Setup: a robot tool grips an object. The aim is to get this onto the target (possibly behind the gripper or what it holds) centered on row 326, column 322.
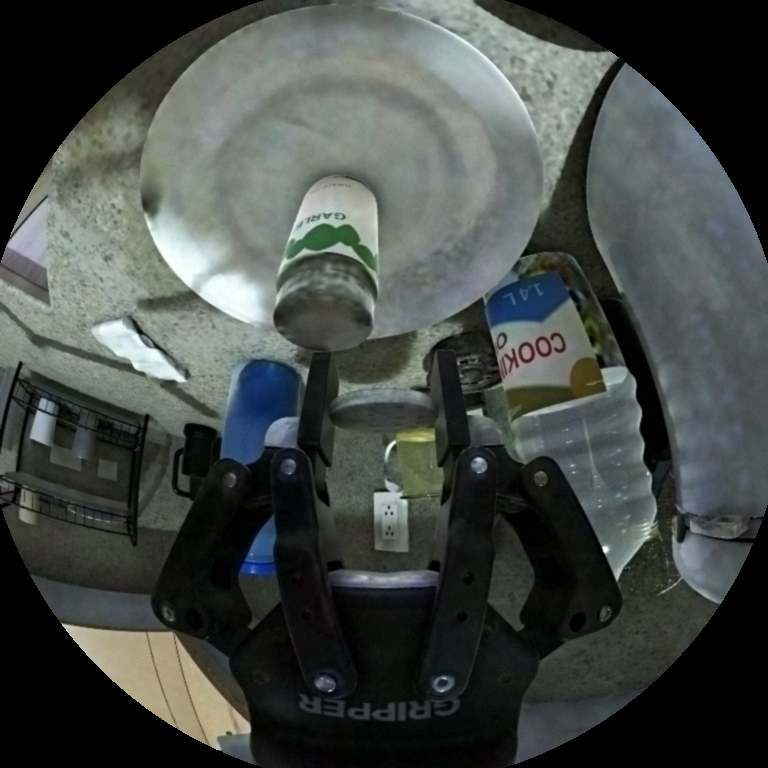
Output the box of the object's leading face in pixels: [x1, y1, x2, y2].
[328, 386, 438, 423]
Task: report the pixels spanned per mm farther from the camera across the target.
1.5
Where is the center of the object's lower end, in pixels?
(383, 408)
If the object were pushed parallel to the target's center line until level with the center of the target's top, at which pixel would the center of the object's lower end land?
(381, 330)
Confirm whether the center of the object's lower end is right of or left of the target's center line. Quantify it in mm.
Right, 23.9 mm
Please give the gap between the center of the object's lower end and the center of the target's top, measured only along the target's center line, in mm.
33.2 mm
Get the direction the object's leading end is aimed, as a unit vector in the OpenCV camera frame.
[-0.01, -0.91, 0.41]
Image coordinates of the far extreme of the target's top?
(325, 352)
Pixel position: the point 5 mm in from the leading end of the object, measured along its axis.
(383, 421)
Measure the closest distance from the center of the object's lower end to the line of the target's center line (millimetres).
23.9 mm
